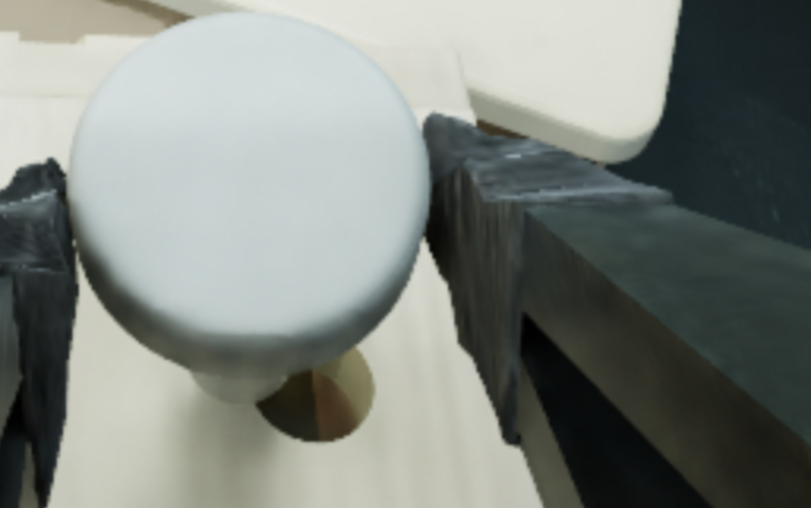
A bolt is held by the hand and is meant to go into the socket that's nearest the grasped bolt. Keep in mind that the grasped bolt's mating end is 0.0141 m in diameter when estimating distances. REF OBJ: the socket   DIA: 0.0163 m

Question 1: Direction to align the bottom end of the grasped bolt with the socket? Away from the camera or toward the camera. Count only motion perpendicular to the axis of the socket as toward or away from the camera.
away

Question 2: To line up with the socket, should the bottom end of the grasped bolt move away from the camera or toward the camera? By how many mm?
away, 5 mm

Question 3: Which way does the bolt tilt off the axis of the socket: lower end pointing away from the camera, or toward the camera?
away

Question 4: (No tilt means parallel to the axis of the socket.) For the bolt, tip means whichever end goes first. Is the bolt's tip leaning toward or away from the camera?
It's leaning away from the camera.

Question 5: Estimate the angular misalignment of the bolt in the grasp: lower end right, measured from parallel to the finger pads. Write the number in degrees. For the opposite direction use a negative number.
0

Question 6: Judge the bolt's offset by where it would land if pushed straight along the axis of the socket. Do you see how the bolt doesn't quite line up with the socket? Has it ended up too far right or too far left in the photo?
It's ended up too far left.

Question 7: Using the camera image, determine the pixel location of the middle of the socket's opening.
(311, 381)

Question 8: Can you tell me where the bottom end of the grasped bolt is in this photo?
(239, 348)

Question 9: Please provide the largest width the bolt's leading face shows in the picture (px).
113 px

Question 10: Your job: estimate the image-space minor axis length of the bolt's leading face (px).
110 px

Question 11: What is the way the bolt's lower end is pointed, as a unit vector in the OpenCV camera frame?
[0.01, 0.54, 0.84]

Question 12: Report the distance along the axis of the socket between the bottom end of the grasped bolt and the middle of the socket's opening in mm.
10 mm

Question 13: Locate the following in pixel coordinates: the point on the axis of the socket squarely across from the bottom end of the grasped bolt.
(325, 342)

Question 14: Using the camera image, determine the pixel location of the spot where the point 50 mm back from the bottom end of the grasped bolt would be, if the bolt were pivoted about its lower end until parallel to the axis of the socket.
(309, 104)

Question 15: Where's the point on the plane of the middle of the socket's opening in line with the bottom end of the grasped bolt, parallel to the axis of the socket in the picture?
(228, 387)
